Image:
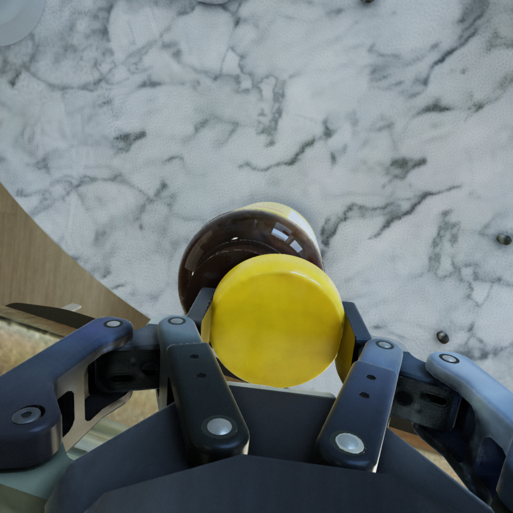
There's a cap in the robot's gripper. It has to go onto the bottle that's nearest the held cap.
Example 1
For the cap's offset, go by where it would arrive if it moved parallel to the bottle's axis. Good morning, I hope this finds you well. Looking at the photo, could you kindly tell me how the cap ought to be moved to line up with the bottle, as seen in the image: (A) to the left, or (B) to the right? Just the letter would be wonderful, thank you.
A
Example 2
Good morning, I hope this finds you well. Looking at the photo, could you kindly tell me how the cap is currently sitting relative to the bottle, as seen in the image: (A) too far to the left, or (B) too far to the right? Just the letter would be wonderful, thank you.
B
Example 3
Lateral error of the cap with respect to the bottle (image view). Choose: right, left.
Right
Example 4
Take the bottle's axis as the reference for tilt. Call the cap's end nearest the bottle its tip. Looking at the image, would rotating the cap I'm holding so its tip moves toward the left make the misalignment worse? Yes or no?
Yes
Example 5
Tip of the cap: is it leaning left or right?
Left.
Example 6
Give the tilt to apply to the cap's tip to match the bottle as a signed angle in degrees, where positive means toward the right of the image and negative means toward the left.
+6°
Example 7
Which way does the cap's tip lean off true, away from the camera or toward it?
Toward
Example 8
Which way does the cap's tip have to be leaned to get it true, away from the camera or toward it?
Away
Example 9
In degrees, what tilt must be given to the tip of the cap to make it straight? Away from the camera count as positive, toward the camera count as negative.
+8°
